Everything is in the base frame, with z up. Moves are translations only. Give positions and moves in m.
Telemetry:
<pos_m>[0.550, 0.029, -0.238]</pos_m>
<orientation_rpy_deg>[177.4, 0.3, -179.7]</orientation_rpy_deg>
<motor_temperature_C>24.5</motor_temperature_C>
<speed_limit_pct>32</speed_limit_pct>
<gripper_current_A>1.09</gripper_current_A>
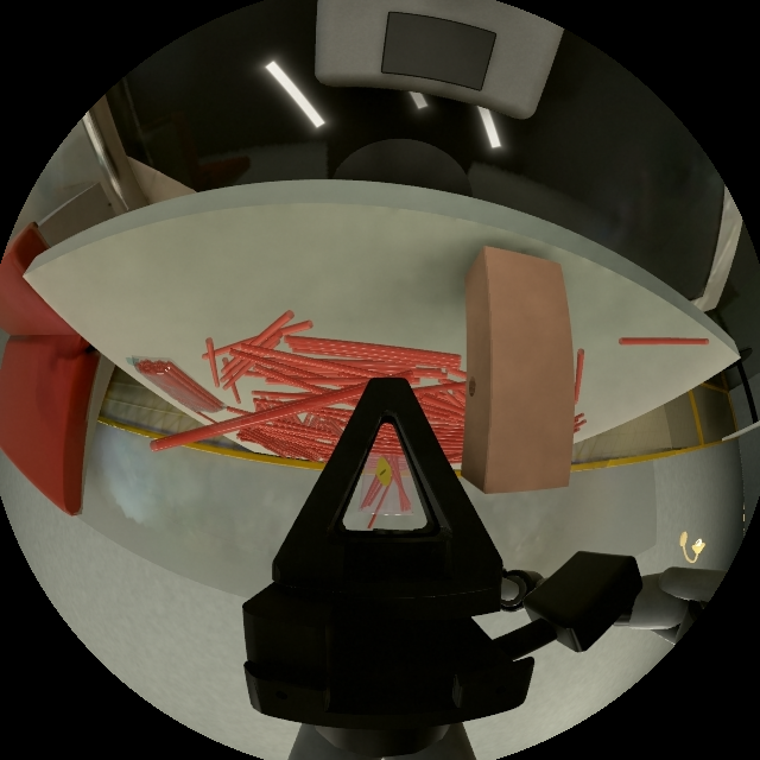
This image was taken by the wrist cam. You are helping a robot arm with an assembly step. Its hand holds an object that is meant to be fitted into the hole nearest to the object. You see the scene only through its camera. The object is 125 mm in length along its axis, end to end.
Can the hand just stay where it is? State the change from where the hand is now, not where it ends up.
[0.000, 0.000, 0.000]
